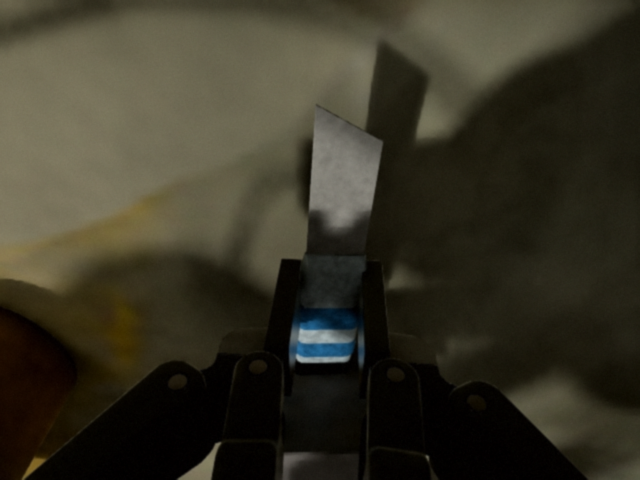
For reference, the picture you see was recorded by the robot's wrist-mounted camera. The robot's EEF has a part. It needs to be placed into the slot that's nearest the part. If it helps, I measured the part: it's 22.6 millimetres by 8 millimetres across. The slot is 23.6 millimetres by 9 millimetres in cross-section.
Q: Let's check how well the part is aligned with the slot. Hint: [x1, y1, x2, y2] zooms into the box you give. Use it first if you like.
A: [160, 210, 400, 450]
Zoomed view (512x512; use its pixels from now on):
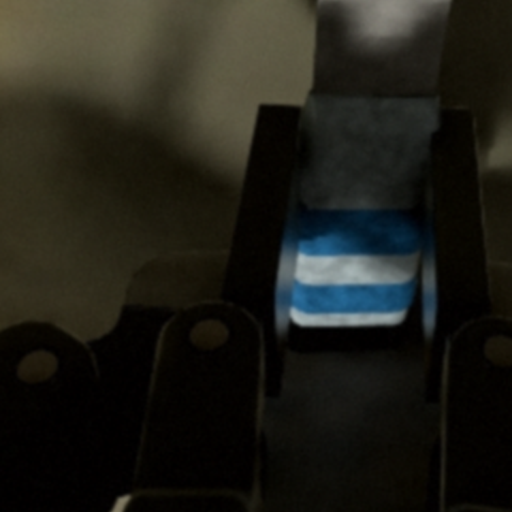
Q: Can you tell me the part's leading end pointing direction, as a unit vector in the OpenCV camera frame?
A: [-0.07, 0.78, 0.62]
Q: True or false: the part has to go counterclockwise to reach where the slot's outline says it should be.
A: False.
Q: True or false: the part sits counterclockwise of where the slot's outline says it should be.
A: True.
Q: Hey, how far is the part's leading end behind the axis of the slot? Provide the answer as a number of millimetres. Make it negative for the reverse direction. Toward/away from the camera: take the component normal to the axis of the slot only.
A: -0.5
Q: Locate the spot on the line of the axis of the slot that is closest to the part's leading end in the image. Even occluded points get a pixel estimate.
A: (345, 315)
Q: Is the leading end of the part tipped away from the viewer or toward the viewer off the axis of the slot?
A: Away
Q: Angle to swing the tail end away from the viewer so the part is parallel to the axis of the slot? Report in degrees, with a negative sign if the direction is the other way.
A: 3
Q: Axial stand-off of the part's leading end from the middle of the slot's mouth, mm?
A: 4.4 mm
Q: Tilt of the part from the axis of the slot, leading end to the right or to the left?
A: Left
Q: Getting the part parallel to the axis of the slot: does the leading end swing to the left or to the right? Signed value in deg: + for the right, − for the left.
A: 10
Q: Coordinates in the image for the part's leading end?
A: (347, 317)
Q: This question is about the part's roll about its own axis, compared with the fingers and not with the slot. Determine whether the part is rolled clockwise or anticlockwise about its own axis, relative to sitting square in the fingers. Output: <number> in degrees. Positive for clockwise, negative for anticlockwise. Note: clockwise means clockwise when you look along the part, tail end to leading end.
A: -7
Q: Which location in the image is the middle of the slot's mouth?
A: (347, 330)
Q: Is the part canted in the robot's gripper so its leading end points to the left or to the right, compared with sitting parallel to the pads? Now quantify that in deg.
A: Left, 3°
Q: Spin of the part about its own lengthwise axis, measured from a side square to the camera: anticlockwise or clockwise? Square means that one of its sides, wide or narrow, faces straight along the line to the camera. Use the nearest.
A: Anticlockwise
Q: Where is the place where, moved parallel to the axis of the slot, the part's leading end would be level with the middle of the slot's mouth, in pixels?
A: (350, 332)
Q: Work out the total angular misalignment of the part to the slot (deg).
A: 10°
